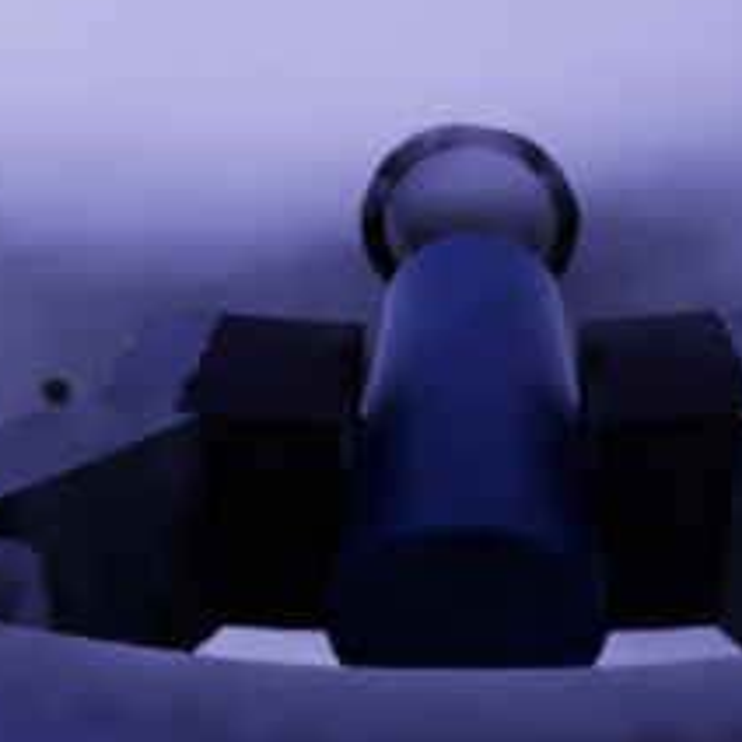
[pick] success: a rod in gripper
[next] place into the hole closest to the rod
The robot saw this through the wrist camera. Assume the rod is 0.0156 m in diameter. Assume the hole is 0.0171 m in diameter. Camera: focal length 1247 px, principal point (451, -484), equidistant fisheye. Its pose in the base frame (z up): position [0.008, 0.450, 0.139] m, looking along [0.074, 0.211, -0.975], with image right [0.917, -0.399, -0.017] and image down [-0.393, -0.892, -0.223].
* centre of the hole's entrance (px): (470, 226)
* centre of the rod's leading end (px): (473, 307)
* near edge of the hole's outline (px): (470, 147)
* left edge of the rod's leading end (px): (386, 305)
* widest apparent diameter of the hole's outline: 172 px
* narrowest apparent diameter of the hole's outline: 152 px
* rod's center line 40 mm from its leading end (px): (468, 550)
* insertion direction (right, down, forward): [0.02, 0.22, 0.97]
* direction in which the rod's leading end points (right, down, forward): [0.02, 0.21, 0.98]
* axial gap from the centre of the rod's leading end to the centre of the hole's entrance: 13.4 mm
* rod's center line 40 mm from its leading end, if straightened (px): (472, 543)
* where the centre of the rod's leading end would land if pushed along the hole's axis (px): (473, 256)

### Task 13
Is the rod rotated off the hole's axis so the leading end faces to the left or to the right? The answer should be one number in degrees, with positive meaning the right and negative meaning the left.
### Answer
0.4

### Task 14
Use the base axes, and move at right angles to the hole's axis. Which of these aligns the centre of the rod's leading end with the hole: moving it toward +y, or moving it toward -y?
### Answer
+y

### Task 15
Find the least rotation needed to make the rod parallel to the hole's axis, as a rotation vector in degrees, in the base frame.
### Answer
[-1, 1, 0]

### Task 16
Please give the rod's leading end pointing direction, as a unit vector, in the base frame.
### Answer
[0.01, 0.01, -1.00]

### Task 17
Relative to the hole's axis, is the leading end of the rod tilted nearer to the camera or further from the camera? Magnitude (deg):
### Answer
nearer, 0.9°

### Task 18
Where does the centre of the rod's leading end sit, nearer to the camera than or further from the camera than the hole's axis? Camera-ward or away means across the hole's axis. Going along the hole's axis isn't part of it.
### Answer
further
